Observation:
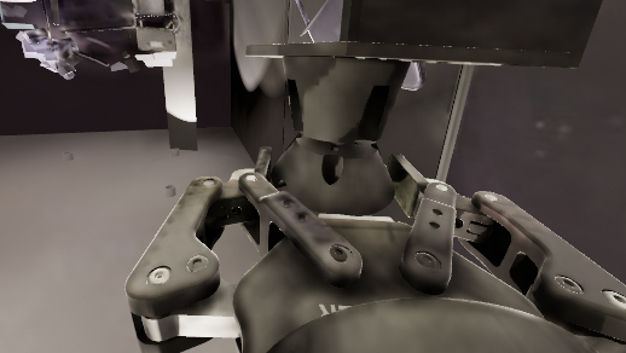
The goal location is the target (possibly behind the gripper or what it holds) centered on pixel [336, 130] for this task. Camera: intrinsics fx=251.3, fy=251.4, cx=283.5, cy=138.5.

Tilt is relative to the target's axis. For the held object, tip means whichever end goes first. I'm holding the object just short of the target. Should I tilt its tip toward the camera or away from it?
Away from the camera.
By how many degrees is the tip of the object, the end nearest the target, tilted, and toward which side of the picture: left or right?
2° to the right
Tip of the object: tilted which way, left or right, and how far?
2° to the right
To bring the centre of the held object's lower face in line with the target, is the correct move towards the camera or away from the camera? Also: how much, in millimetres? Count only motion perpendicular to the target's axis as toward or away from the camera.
Can't tell exactly from this view: probably between 9.0 mm towards and 3.0 mm away. I'd look again from closer, or from another side.
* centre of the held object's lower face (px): (335, 140)
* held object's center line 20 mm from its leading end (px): (331, 170)
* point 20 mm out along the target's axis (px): (332, 163)
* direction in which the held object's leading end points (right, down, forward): [0.05, -0.92, -0.38]
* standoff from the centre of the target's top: 7.7 mm
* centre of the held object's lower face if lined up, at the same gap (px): (334, 143)
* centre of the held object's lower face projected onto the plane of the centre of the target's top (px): (337, 127)
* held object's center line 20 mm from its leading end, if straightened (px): (332, 171)
